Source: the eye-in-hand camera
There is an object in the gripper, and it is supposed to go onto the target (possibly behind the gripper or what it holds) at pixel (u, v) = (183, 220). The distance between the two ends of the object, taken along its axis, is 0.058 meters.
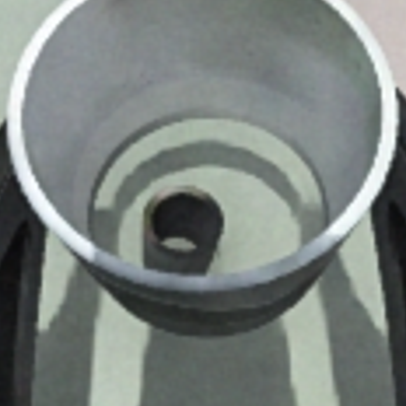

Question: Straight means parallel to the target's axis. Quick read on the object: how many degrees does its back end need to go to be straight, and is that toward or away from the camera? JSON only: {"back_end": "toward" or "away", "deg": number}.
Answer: {"back_end": "away", "deg": 4}
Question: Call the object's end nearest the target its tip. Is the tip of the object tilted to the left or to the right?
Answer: The tip is tilted to the right.
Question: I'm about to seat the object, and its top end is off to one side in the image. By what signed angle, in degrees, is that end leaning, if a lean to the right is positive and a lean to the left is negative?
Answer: -5°
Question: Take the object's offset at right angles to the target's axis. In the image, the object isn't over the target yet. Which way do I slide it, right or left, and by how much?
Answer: Left, 5.2 mm
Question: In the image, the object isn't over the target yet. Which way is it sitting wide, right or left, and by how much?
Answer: Right, 5.2 mm
